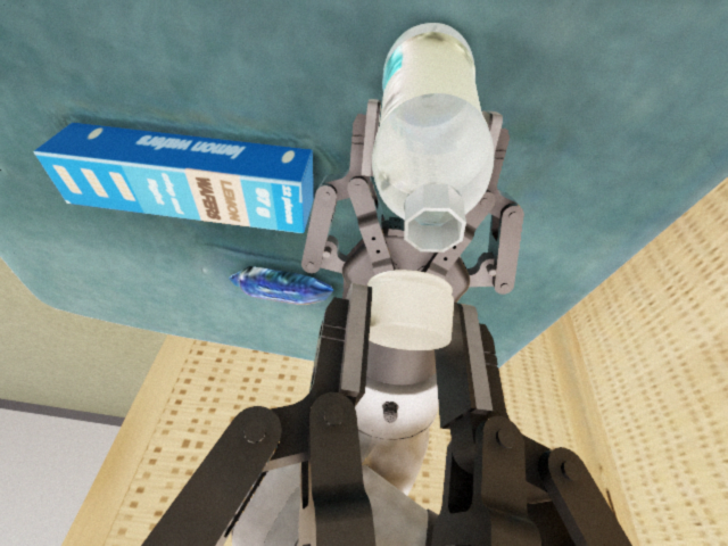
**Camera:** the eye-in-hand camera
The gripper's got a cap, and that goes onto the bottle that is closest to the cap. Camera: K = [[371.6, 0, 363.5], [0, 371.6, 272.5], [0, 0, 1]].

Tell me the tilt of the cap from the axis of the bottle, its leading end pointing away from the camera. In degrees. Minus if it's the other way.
-15

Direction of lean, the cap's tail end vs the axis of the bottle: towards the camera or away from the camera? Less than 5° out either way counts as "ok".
away
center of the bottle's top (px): [434, 231]
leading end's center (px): [409, 288]
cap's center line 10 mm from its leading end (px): [407, 314]
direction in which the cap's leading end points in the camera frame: [0.12, -0.90, 0.42]
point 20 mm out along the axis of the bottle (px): [435, 268]
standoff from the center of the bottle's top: 29 mm
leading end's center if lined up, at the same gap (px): [436, 287]
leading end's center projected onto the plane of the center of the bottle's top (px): [410, 232]
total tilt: 16°
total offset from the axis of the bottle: 10 mm
